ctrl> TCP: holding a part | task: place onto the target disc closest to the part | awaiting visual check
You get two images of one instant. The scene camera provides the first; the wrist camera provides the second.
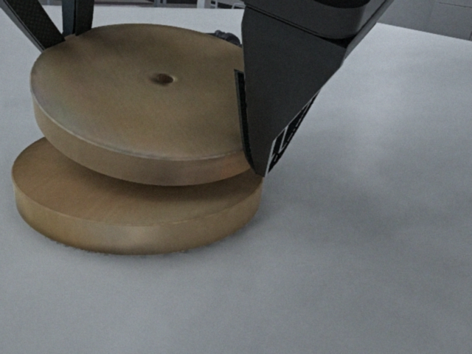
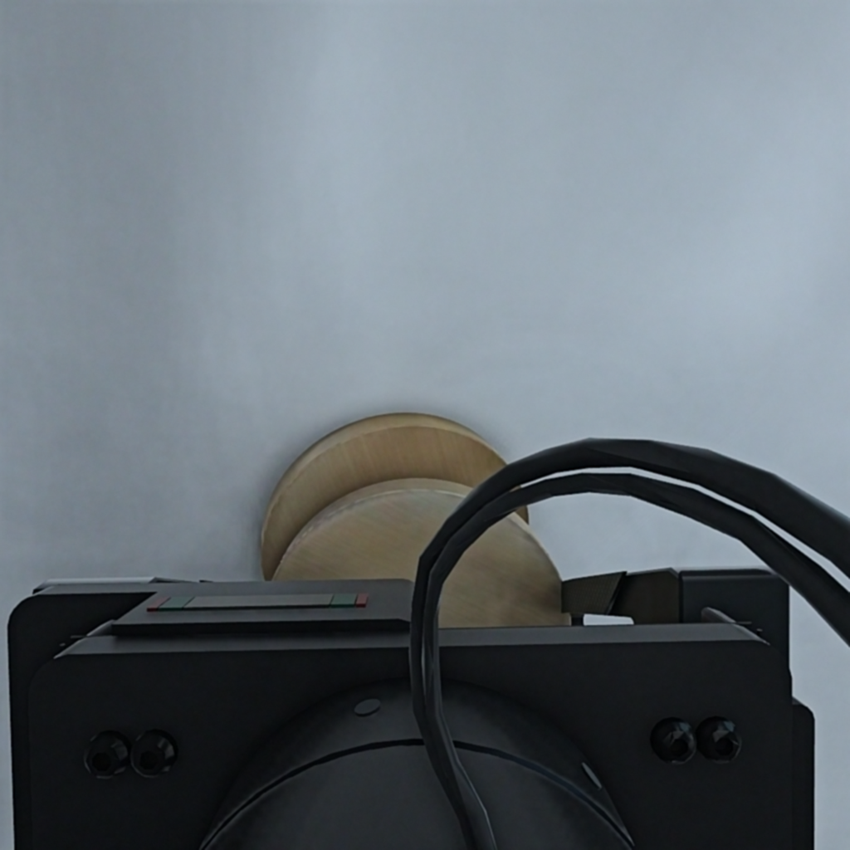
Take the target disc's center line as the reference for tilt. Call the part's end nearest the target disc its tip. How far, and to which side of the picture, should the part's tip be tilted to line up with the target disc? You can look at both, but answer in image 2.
9° to the left

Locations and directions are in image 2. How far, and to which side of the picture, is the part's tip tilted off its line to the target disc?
9° to the right

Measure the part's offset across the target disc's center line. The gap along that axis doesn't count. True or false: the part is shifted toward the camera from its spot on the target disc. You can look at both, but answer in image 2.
False

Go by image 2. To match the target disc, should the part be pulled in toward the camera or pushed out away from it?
Pulled in

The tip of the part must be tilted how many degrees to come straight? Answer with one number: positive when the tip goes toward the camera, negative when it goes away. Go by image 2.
+14°

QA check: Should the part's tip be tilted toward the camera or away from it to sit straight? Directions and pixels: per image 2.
The tip should be tilted 14° toward the camera.

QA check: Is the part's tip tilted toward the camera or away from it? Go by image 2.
The tip is tilted 14° away from the camera.
